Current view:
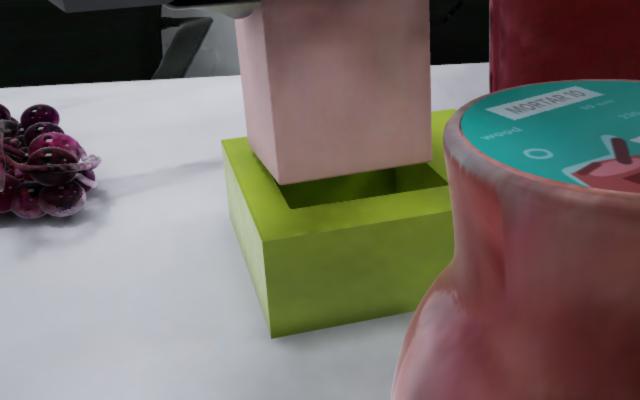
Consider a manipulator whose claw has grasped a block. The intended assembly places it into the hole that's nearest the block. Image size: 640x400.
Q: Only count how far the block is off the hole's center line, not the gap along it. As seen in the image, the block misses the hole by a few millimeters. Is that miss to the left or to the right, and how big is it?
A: To the left, 5 mm

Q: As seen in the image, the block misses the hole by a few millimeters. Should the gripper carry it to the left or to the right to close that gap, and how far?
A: To the right, 5 mm

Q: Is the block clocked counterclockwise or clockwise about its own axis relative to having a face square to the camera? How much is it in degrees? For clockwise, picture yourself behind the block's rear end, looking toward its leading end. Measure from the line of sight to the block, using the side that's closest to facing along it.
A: 16 deg counterclockwise

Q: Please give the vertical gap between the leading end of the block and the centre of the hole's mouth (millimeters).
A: 5

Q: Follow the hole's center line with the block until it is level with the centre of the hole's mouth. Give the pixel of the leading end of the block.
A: (335, 164)

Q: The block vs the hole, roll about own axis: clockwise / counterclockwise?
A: Counterclockwise

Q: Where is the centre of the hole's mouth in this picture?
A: (348, 167)

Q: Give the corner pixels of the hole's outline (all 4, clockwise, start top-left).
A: (259, 152), (395, 133), (450, 185), (289, 210)

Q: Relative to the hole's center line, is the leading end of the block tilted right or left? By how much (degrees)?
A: 1 deg right

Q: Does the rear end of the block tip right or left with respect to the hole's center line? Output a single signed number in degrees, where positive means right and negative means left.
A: -1

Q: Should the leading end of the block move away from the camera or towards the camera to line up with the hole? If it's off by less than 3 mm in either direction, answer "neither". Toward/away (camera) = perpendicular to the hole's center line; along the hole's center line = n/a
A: Towards

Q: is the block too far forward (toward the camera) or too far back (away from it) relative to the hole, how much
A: too far back, 4 mm

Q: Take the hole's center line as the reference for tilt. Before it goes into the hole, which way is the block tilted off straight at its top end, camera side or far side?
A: Far side

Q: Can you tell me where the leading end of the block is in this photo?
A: (334, 153)
